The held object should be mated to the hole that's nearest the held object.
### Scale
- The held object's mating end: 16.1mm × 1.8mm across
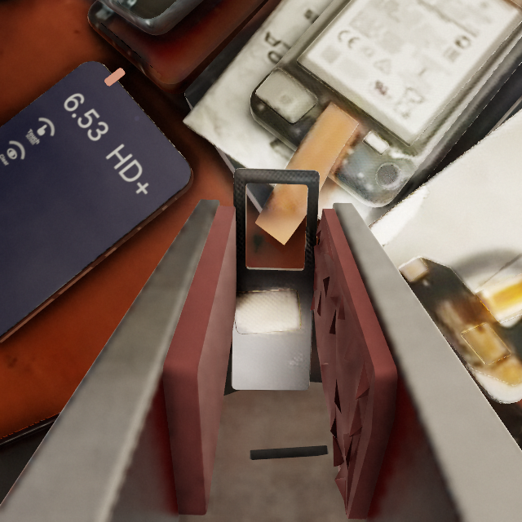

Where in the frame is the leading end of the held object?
(270,389)

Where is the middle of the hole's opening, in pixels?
(288,452)

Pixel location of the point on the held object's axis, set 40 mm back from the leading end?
(274,194)

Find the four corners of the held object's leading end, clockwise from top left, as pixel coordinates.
(232,386), (308,389), (309,393), (231,390)

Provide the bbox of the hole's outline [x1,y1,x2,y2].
[249, 445, 328, 459]

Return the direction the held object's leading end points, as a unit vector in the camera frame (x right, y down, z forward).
[-0.01, 0.98, 0.22]

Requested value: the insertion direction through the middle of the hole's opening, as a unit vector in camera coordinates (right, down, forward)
[0.09, 0.97, 0.21]

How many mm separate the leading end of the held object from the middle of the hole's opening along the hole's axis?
17.8 mm

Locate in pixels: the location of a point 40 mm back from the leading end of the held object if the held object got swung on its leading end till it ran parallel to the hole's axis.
(251,195)

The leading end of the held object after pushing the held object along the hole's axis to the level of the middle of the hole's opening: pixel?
(277,464)

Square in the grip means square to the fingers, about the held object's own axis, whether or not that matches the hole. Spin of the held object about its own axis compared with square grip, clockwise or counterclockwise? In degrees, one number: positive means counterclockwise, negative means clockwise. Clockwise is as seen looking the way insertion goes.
-2

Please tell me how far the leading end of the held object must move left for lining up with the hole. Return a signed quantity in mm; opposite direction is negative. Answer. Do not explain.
-2.7

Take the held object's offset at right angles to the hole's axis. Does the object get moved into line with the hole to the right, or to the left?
right

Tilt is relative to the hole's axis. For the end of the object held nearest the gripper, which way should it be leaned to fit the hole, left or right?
left

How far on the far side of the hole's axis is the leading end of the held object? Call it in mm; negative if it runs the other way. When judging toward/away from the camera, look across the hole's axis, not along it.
-3.4

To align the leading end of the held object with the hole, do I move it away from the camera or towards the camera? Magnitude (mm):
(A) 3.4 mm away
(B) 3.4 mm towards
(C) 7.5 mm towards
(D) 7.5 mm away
A
